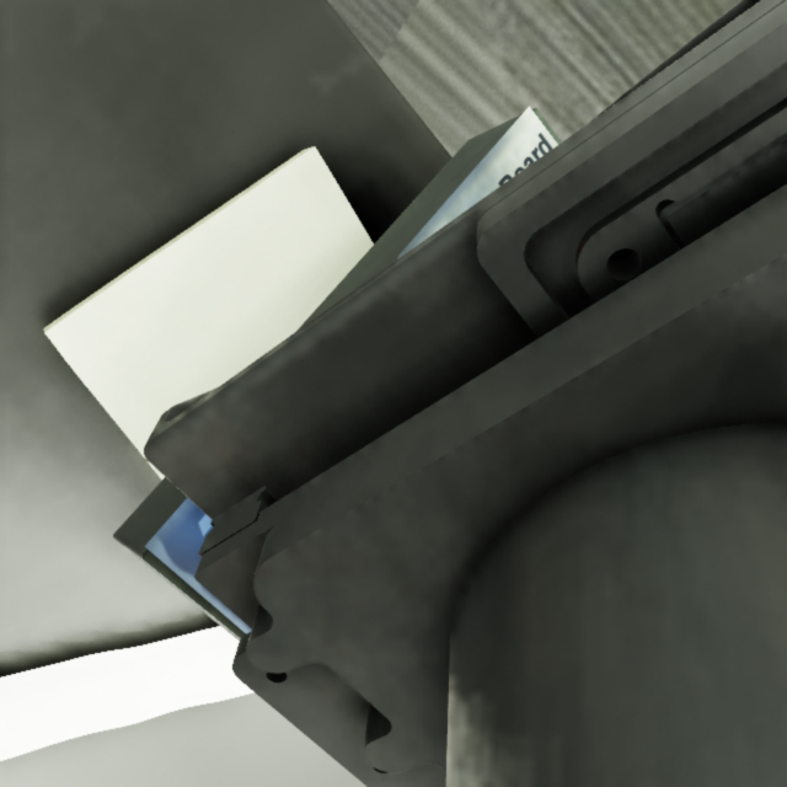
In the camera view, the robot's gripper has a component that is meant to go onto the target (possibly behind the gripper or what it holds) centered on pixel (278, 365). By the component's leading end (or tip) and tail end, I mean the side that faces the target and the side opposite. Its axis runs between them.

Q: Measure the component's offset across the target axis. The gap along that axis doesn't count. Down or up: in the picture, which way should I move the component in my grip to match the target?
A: up
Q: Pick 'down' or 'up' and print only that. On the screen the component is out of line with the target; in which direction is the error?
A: down
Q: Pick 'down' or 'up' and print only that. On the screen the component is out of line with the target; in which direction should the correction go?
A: up
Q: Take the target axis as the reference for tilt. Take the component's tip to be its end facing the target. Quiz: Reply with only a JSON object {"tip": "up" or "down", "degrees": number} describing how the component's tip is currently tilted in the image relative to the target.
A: {"tip": "down", "degrees": 8}
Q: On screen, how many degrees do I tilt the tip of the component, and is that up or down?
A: 8°, up
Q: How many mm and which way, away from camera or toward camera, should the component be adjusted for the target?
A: 19.1 mm toward the camera.
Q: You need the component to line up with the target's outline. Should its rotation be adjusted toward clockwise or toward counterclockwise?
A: It should be adjusted toward clockwise.
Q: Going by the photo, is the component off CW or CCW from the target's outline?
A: It's off 9° CCW.
